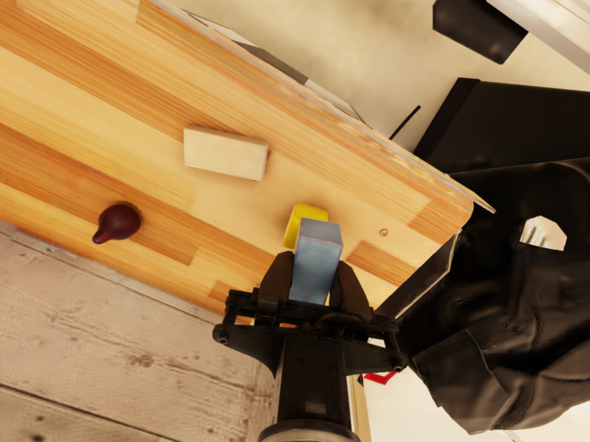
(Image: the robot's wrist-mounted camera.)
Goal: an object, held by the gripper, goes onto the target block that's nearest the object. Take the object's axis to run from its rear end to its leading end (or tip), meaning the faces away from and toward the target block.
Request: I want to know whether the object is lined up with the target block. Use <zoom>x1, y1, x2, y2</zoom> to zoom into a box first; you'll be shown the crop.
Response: <zoom>250, 200, 370, 320</zoom>
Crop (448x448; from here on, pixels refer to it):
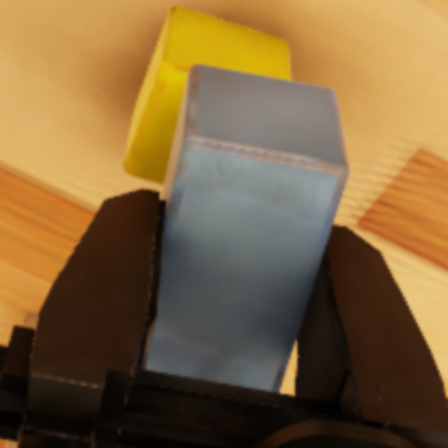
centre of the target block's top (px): x=205, y=140
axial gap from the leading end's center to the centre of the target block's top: 12.6 mm
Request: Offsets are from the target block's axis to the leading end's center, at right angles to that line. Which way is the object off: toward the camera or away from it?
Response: Away from the camera, 5.6 mm.
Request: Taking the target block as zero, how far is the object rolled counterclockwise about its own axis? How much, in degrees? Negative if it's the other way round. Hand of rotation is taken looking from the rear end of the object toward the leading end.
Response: 8.0
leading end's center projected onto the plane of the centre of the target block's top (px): x=233, y=164
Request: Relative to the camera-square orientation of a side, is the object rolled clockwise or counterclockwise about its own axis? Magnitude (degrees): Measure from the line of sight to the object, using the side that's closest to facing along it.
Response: clockwise, 11.5°
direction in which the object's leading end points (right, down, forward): [0.06, -0.48, 0.88]
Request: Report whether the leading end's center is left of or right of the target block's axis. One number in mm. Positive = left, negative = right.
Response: -6.5
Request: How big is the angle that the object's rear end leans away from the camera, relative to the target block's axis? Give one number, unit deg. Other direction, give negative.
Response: -1.1
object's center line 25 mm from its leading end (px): x=232, y=276
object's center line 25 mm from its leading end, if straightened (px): x=230, y=278
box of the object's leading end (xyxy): [139, 59, 338, 319]
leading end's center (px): x=232, y=198
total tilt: 1.4°
